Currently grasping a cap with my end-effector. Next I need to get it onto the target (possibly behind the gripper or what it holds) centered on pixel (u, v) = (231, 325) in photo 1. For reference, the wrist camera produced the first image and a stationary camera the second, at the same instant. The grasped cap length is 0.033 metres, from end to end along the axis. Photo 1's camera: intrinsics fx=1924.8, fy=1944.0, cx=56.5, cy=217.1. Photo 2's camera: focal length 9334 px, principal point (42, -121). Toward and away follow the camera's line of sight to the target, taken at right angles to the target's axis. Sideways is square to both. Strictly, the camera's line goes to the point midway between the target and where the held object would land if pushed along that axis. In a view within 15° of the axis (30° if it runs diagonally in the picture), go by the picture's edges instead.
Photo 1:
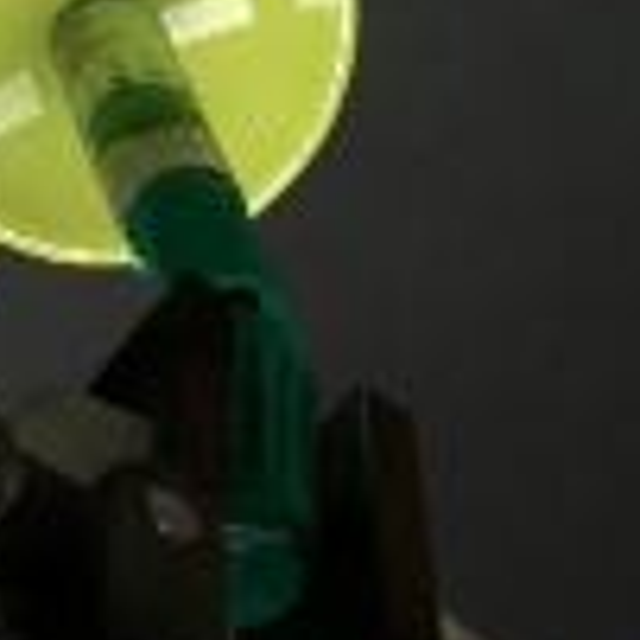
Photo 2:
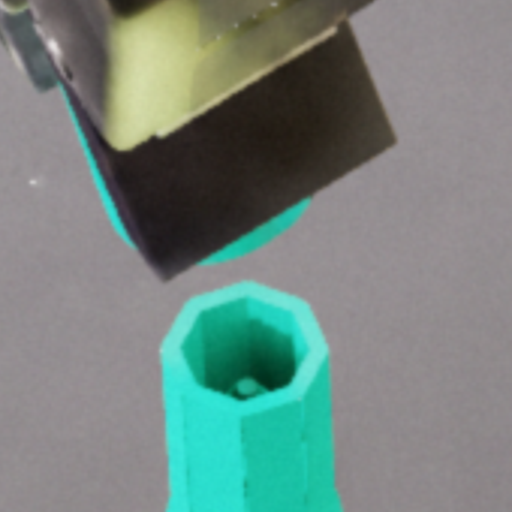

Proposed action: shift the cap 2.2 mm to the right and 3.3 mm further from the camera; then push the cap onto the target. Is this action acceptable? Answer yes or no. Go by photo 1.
No. Swing the cap's back end 12° to the right, pivoting on its leading end. Then make that move, and slide it straight on.
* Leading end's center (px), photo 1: (232, 376)
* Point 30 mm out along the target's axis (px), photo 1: (287, 450)
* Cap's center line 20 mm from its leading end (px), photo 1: (232, 489)
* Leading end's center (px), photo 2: (214, 176)
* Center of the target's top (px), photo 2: (245, 347)
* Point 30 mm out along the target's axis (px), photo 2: (232, 114)
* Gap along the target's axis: 17.6 mm
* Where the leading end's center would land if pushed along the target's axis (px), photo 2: (222, 311)
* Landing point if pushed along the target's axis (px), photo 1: (203, 308)
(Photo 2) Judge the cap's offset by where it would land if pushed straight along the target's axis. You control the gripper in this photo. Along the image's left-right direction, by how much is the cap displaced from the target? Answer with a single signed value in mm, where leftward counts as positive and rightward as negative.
+1.6 mm
